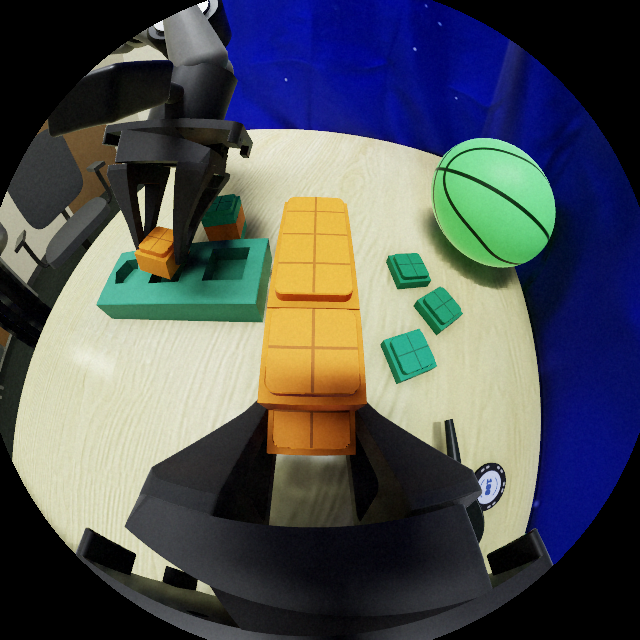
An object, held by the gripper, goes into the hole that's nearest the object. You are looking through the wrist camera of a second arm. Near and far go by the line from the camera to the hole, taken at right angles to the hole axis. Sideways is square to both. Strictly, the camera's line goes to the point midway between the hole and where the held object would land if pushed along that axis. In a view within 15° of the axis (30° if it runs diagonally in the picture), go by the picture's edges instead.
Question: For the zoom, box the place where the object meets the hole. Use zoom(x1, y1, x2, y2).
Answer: zoom(120, 210, 220, 310)
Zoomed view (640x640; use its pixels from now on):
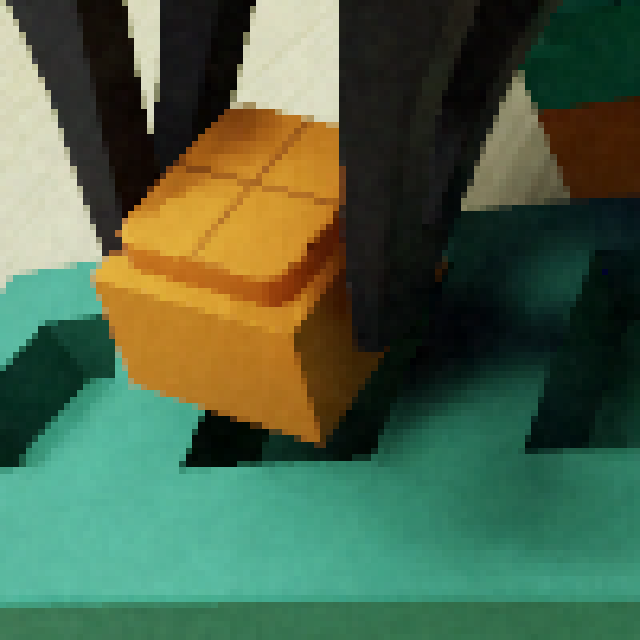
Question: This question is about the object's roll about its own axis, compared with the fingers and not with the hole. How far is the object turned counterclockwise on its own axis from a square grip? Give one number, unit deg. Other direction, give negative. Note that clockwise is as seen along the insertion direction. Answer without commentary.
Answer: -10
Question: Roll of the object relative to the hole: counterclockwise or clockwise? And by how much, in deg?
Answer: Clockwise, 10 degrees
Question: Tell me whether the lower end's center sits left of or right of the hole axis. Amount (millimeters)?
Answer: Left, 0.1 mm
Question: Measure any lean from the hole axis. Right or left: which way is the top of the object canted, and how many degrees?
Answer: Right, 13 degrees
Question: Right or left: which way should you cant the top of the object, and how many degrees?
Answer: Left, 13 degrees
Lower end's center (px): (288, 324)
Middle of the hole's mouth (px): (314, 362)
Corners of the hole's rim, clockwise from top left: (266, 281), (454, 261), (372, 458), (178, 469)
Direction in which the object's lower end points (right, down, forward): [-0.30, 0.50, 0.81]
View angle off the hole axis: 53 degrees
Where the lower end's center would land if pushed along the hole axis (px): (312, 361)
